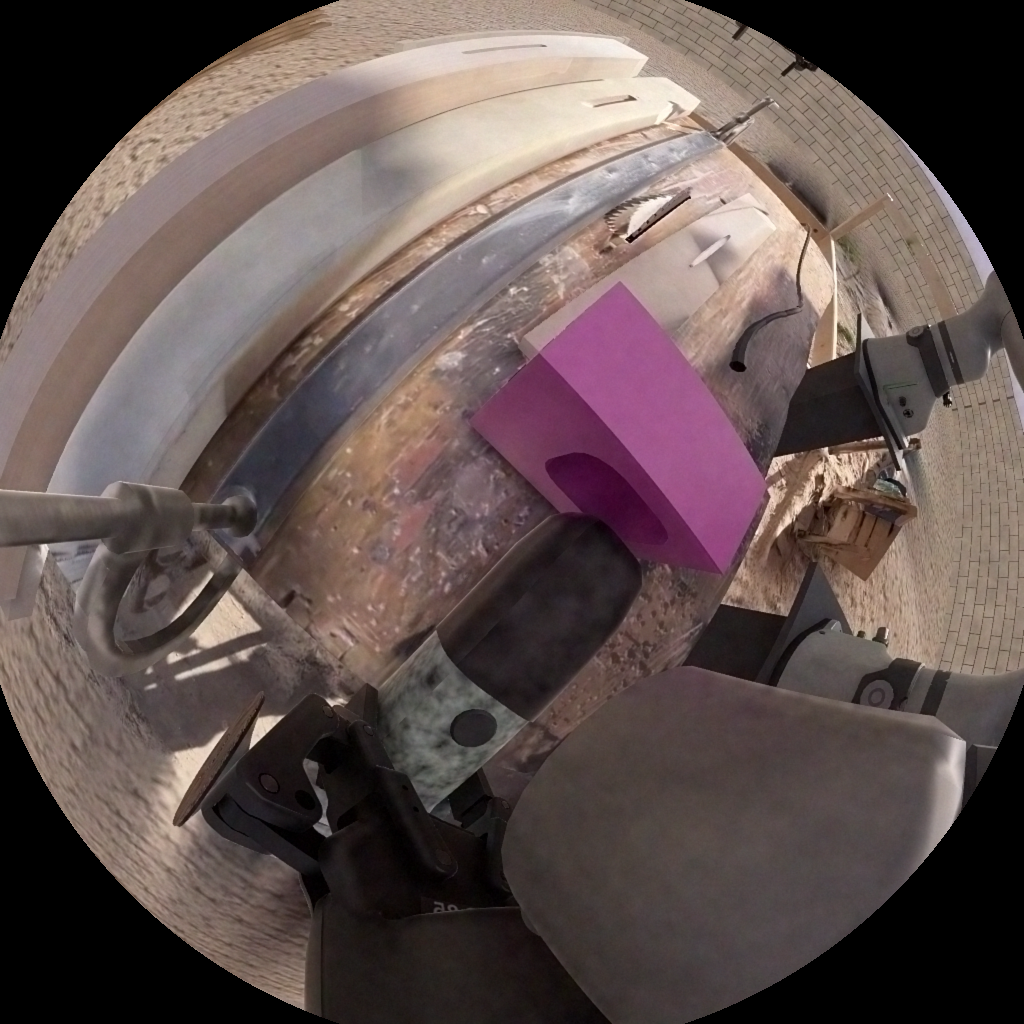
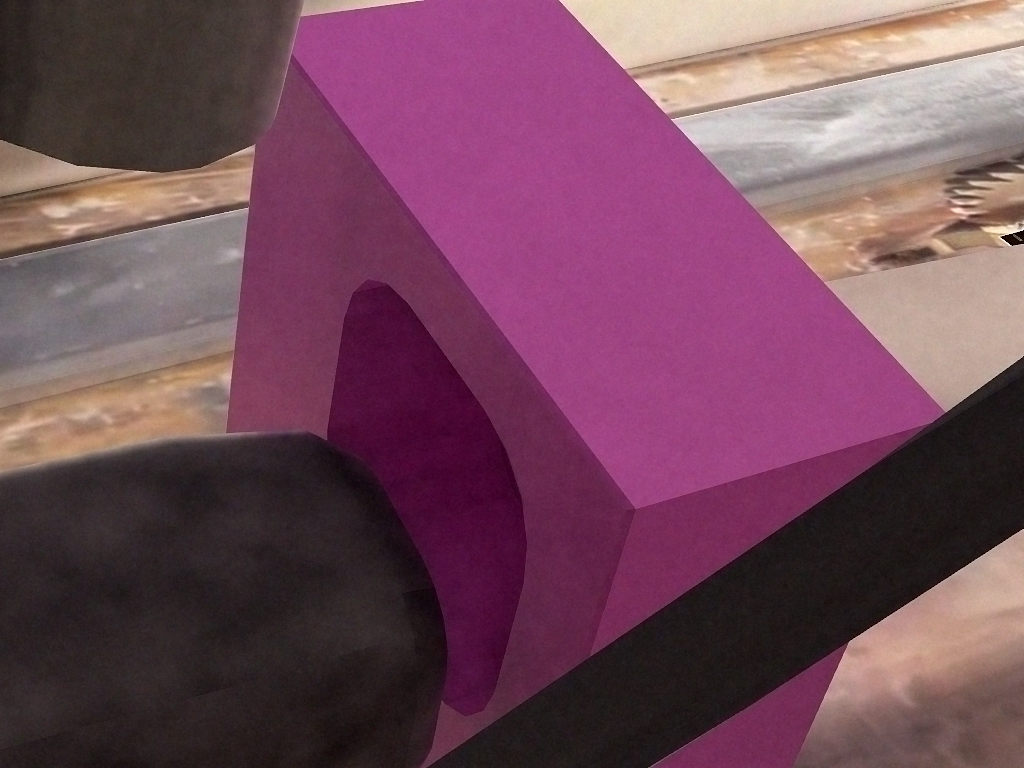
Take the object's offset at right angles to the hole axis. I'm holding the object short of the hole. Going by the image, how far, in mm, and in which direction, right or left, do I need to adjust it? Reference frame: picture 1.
11.5 mm, left
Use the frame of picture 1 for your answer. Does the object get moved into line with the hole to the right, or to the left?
left
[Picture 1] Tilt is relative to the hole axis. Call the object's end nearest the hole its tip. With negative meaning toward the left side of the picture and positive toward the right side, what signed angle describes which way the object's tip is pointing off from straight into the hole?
+4°
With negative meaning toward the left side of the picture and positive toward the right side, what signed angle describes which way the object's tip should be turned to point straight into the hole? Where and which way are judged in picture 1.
-4°
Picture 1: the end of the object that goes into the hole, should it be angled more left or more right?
left
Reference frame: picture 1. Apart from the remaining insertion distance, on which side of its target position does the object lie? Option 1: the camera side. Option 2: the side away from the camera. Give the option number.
2
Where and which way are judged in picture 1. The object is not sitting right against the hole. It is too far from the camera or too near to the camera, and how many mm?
Too far from the camera, by 11.5 mm.
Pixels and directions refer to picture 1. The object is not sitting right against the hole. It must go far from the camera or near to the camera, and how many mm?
Near to the camera, by 11.5 mm.
